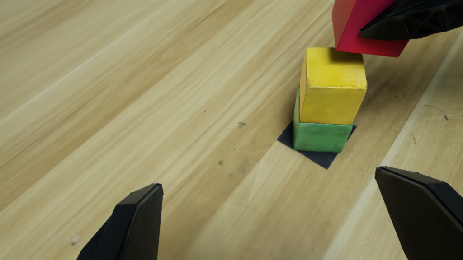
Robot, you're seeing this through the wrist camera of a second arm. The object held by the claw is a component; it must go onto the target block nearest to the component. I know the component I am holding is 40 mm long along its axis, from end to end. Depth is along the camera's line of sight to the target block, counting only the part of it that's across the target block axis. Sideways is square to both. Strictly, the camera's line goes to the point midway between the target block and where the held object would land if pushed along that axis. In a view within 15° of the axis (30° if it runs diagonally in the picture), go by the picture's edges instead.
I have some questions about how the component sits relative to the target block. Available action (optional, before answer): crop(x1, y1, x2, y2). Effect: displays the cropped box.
crop(290, 0, 460, 170)
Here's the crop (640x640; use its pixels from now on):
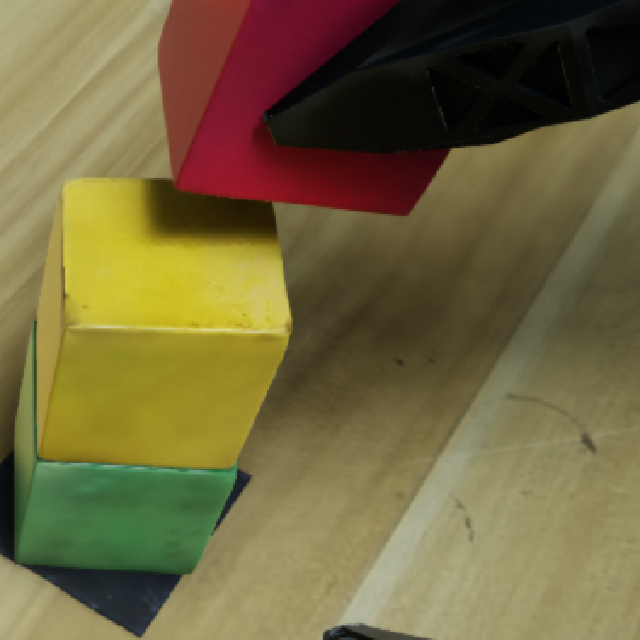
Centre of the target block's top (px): (171, 249)
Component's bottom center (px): (274, 129)
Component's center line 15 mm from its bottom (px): (309, 56)
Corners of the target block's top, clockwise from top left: (57, 173), (269, 178), (299, 335), (64, 326)
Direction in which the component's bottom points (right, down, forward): [-0.05, 0.56, 0.82]
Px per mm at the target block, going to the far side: 3.9
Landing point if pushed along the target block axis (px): (254, 186)
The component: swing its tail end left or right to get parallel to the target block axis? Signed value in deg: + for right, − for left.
-6
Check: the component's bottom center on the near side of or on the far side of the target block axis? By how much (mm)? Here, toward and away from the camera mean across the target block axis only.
21 mm to the far side
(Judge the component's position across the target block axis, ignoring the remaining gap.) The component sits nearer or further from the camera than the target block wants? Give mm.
Further, 21 mm.
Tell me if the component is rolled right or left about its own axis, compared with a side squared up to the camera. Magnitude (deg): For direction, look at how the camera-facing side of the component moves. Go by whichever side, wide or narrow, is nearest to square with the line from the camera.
23° right
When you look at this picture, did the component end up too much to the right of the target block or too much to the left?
right
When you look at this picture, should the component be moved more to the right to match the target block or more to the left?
left
